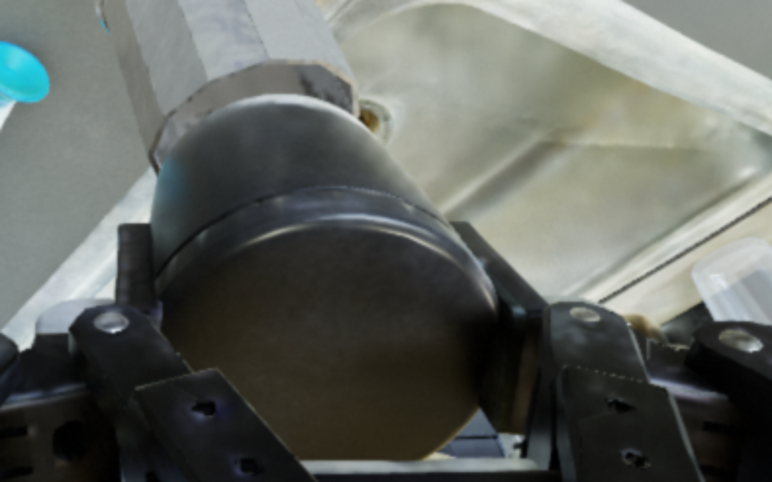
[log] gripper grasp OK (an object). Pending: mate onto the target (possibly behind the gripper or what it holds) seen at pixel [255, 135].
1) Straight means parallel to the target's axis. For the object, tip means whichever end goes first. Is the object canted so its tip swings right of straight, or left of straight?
Right
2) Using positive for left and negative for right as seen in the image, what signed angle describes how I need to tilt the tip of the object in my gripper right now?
4°
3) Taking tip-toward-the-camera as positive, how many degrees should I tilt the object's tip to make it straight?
27 degrees
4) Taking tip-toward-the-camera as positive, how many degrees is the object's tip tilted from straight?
-27 degrees
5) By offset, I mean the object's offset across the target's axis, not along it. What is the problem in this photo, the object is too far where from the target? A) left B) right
A
